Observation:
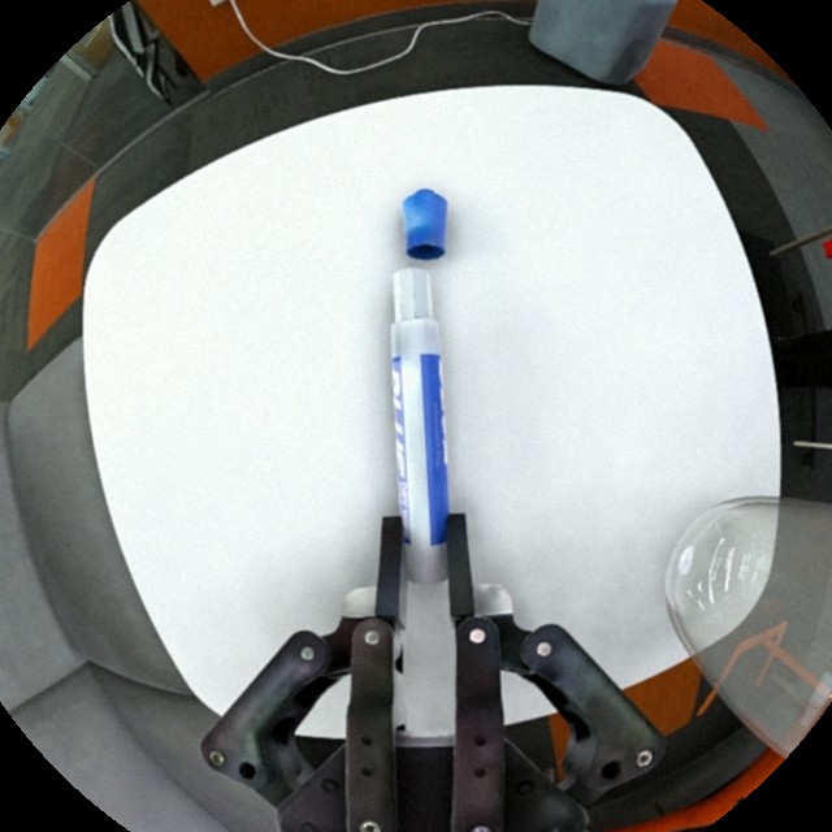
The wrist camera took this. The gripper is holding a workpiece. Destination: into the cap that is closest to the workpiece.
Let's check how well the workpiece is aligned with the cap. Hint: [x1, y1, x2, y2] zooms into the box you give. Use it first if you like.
[280, 200, 520, 440]
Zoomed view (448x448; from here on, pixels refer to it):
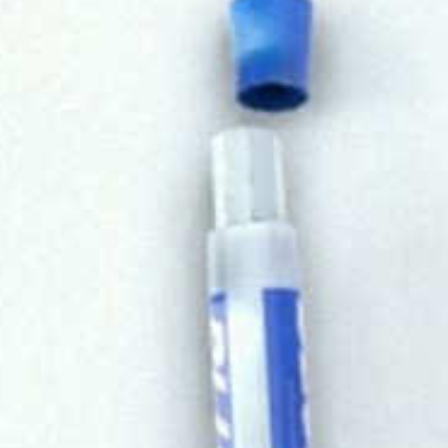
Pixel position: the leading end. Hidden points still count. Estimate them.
(246, 139)
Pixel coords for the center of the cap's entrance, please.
(272, 97)
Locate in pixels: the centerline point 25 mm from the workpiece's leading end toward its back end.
(253, 264)
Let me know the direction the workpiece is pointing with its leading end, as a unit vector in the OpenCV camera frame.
[-0.05, -1.00, -0.03]
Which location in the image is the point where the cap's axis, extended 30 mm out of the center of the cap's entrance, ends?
(273, 232)
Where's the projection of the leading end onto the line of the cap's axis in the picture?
(272, 155)
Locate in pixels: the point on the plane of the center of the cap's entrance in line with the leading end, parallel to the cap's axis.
(246, 78)
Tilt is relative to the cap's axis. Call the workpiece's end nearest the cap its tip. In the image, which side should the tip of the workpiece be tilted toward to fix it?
Right
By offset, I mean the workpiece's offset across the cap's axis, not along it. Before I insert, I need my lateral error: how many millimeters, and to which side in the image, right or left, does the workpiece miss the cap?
5.3 mm, left
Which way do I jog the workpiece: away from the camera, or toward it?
away
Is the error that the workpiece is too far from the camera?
No
